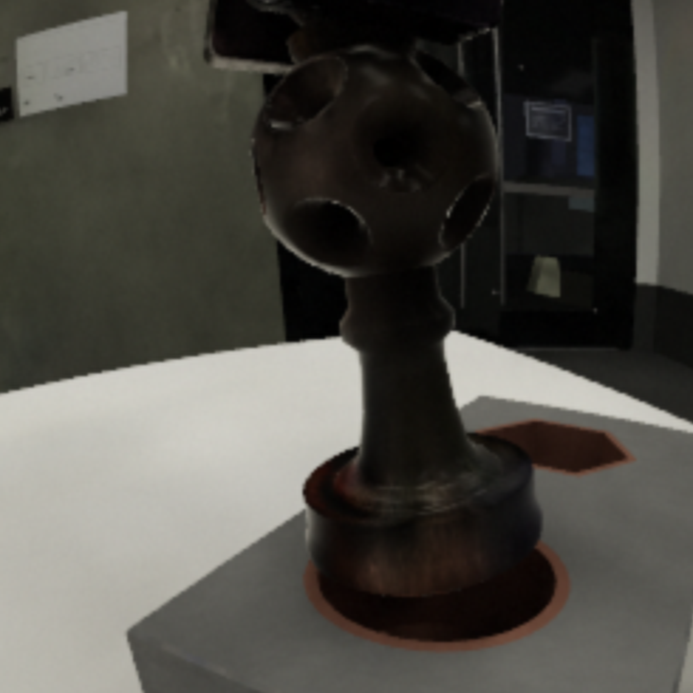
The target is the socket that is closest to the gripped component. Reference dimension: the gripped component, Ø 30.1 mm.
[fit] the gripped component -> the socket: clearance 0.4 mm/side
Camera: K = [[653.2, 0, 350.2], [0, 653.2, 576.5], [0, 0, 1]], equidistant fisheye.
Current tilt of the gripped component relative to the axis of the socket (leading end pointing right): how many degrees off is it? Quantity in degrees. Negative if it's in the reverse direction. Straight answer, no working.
7

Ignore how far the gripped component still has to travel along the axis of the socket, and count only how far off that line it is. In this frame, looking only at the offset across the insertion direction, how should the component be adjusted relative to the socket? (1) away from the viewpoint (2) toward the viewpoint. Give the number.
2

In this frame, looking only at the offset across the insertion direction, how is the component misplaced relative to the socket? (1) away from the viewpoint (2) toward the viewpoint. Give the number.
1

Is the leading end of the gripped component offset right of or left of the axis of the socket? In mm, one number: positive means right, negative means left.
-1.7

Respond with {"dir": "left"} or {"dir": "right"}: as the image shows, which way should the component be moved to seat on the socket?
{"dir": "right"}

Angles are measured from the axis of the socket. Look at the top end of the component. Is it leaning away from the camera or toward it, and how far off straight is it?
Toward the camera, 2 degrees

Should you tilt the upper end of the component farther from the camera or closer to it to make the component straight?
farther
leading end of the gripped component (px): (424, 534)
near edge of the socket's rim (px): (436, 641)
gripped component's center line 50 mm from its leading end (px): (363, 126)
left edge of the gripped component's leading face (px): (311, 544)
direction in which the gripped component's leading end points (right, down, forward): [0.16, 0.84, 0.52]
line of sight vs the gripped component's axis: 61 degrees
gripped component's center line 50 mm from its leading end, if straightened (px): (419, 124)
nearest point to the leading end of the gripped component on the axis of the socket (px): (437, 541)
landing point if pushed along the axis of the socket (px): (424, 562)
